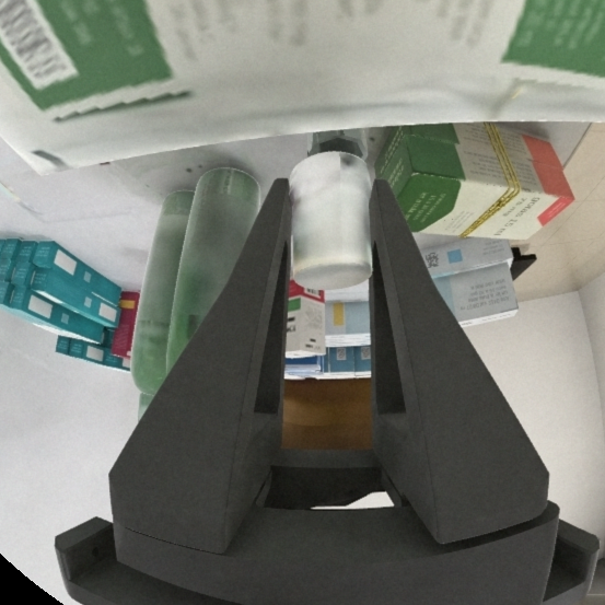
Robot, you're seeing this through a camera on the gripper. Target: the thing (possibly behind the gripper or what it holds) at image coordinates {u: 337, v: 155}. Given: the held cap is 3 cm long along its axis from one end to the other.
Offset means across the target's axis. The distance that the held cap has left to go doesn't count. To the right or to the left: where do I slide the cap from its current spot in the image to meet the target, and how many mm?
To the right, 3 mm
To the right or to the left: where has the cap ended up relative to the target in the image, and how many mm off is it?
To the left, 3 mm
